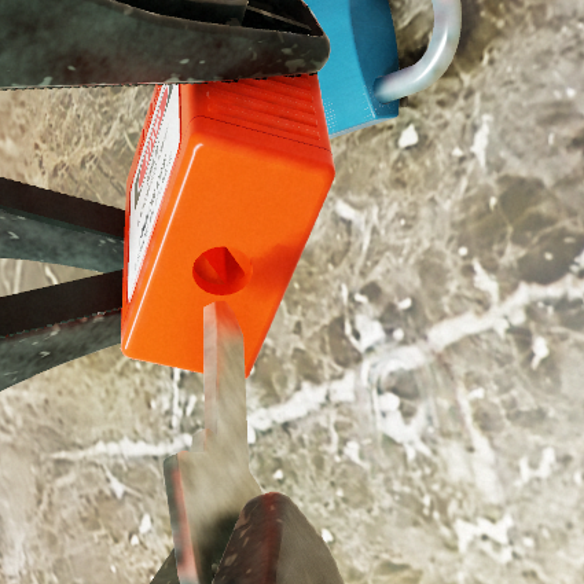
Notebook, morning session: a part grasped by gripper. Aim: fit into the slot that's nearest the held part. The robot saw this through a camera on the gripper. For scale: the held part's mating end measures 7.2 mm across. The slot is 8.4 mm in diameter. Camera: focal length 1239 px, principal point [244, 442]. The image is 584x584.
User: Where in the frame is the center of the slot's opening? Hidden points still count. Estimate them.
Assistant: [222, 271]
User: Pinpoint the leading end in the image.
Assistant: [223, 309]
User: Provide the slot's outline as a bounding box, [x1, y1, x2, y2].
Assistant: [192, 246, 252, 295]
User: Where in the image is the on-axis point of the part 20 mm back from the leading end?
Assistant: [225, 407]
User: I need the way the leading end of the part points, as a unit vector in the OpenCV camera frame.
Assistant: [-0.03, -0.70, 0.72]
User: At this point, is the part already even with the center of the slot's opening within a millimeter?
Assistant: No
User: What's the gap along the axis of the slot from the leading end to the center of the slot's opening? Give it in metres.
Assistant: 0.005 m
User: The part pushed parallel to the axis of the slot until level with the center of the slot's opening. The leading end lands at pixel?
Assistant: [222, 287]
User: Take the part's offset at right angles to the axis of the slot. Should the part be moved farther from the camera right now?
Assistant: No
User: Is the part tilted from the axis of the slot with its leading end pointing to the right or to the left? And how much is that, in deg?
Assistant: 1° right
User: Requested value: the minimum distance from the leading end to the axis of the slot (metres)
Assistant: 0.003
